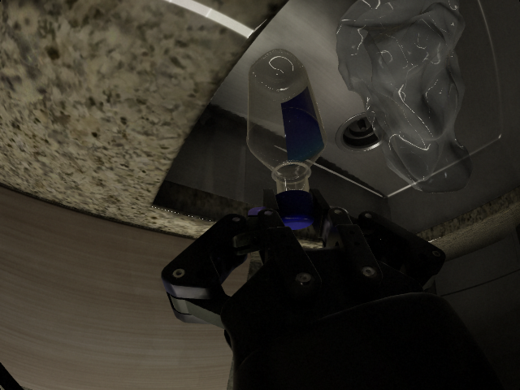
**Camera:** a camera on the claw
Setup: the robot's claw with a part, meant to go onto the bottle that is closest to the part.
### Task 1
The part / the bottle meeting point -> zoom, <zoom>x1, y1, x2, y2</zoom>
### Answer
<zoom>250, 140, 350, 240</zoom>
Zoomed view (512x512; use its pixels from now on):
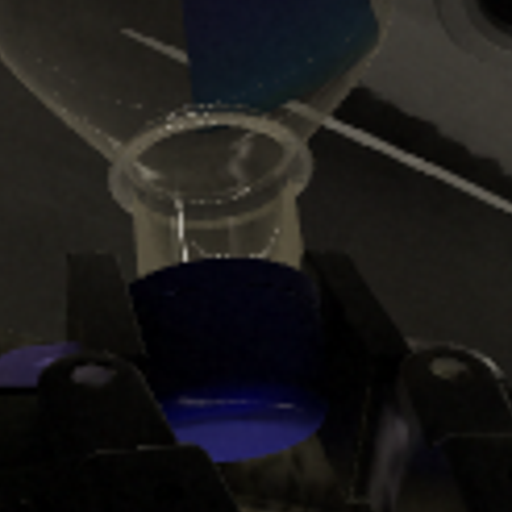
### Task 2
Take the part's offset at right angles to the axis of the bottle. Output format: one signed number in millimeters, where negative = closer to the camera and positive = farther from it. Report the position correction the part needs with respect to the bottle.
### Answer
5.4
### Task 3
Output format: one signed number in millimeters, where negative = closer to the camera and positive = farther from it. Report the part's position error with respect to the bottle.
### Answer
-5.4
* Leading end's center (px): [214, 304]
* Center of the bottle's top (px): [223, 293]
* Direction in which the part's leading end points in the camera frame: [-0.03, -0.89, 0.45]
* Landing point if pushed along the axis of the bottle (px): [212, 278]
